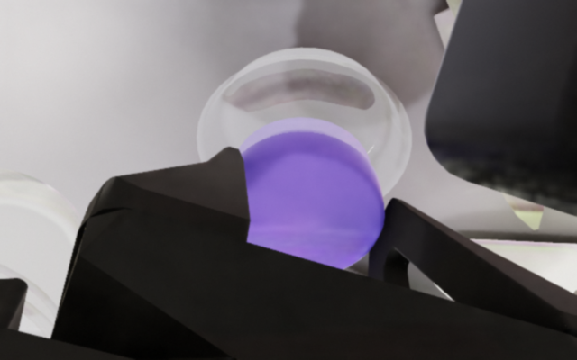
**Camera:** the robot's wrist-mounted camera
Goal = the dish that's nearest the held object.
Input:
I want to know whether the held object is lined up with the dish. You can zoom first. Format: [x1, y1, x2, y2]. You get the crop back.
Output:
[190, 0, 520, 330]
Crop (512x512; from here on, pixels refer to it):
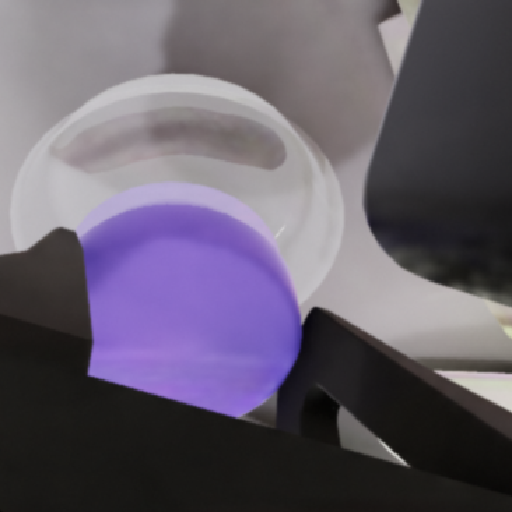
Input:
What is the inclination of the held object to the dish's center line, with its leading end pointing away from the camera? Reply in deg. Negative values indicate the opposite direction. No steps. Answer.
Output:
+7
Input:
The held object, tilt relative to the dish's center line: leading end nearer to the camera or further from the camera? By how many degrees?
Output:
Further, 7°
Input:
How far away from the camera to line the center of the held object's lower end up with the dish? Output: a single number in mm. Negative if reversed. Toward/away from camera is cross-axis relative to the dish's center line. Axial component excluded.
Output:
-0.1
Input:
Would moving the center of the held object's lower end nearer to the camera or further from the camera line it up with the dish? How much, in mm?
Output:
Nearer, 0.1 mm
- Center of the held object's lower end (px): (172, 276)
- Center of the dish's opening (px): (176, 227)
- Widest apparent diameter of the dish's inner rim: 313 px
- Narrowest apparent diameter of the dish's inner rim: 245 px
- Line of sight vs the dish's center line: 38°
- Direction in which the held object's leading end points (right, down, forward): [0.01, -0.57, 0.82]
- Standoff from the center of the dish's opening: 13.2 mm
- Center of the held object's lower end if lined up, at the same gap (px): (174, 275)
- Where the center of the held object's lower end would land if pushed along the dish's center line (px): (174, 228)
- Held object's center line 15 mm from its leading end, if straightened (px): (171, 337)
